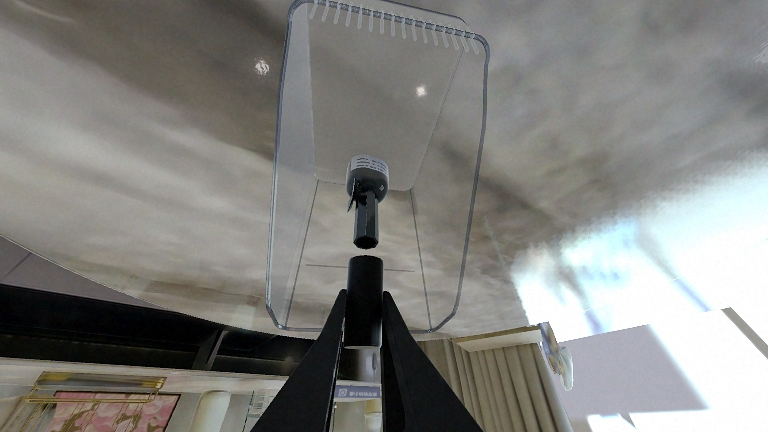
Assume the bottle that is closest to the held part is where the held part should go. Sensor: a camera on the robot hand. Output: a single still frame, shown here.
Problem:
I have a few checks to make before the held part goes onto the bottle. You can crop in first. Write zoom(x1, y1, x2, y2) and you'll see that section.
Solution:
zoom(240, 190, 420, 370)
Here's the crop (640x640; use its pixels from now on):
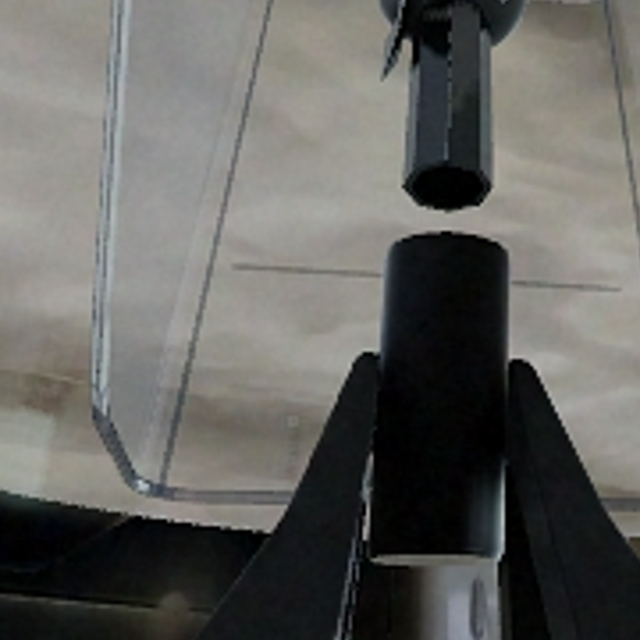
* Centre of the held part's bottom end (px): [448, 257]
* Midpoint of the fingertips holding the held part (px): [441, 378]
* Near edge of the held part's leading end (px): [448, 230]
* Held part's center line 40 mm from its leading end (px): [435, 528]
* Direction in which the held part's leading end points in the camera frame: [0.00, -0.83, 0.55]
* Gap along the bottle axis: 1.41 cm
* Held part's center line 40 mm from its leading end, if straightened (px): [442, 520]
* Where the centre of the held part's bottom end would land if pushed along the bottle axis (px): [449, 186]
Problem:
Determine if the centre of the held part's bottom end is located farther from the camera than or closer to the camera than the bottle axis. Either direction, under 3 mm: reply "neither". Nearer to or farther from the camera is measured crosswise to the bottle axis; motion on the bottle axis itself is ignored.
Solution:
neither
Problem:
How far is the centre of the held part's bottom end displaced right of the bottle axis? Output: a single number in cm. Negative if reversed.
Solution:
0.03
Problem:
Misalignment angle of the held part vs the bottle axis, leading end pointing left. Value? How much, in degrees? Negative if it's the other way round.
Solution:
-1
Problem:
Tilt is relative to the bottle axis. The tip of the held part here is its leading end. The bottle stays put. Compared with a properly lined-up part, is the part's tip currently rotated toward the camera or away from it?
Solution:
The tip is rotated 8° toward the camera.
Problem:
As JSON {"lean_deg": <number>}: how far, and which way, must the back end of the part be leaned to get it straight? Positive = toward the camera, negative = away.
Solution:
{"lean_deg": 8}
